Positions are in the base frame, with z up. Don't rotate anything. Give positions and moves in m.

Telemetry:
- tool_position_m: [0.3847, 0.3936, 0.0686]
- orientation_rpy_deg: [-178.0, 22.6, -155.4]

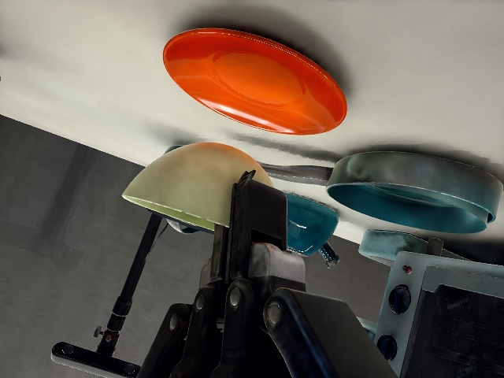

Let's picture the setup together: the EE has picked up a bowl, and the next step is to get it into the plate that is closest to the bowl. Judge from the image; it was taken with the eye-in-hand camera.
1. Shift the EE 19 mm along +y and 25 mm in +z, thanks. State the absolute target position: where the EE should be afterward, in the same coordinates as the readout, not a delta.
[0.3847, 0.4126, 0.0936]
